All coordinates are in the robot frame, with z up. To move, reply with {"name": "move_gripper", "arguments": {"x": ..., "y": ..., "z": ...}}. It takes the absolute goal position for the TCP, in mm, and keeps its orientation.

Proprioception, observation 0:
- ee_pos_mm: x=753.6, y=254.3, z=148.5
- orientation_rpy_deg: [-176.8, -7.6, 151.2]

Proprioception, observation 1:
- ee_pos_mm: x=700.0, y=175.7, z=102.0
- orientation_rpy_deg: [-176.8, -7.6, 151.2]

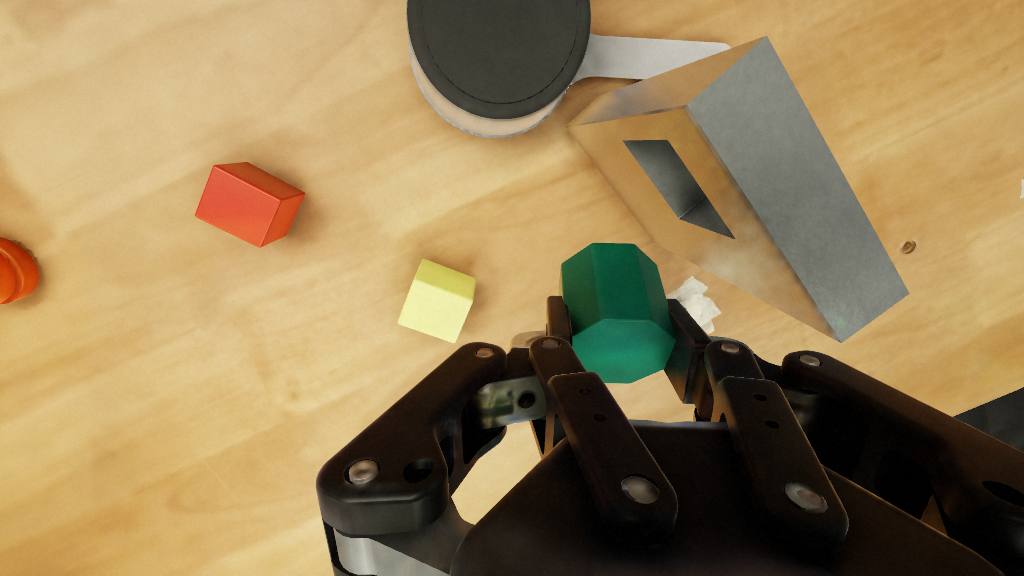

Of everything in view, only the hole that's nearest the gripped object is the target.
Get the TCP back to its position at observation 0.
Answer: {"name": "move_gripper", "arguments": {"x": 753.6, "y": 254.3, "z": 148.5}}

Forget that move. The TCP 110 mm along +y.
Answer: {"name": "move_gripper", "arguments": {"x": 700.0, "y": 285.7, "z": 102.0}}
